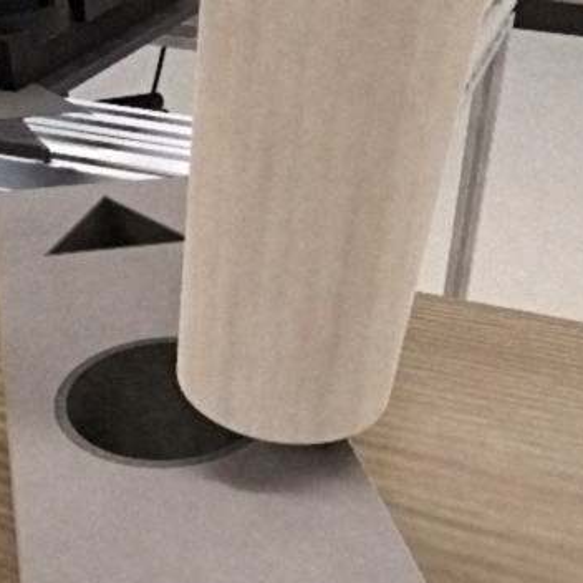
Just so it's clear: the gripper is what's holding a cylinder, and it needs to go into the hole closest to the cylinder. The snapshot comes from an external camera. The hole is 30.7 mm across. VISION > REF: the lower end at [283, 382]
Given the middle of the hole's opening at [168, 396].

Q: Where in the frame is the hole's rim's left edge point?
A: [65, 399]
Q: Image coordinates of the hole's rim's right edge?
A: [268, 393]
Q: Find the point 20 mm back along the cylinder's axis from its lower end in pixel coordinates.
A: [303, 250]
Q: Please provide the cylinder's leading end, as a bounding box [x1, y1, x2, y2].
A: [176, 327, 387, 447]
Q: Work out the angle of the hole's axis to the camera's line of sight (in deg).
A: 55
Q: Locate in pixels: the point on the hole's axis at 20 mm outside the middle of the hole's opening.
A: [158, 278]
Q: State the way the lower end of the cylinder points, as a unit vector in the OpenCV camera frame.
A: [-0.14, 0.77, 0.63]
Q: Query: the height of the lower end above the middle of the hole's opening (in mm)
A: 8.7
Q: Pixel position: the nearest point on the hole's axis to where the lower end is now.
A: [164, 347]
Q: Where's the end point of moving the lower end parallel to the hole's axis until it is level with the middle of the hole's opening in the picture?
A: [282, 431]
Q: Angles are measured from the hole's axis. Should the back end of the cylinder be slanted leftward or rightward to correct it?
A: It should be slanted leftward.
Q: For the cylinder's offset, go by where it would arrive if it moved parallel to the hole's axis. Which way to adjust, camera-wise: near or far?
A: Far.
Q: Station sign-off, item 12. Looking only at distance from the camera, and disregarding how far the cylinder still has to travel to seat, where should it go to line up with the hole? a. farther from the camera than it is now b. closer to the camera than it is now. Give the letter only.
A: a
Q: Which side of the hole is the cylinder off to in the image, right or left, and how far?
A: Right, 16.8 mm
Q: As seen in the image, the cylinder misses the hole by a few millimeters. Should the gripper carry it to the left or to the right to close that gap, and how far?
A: To the left, 16.8 mm
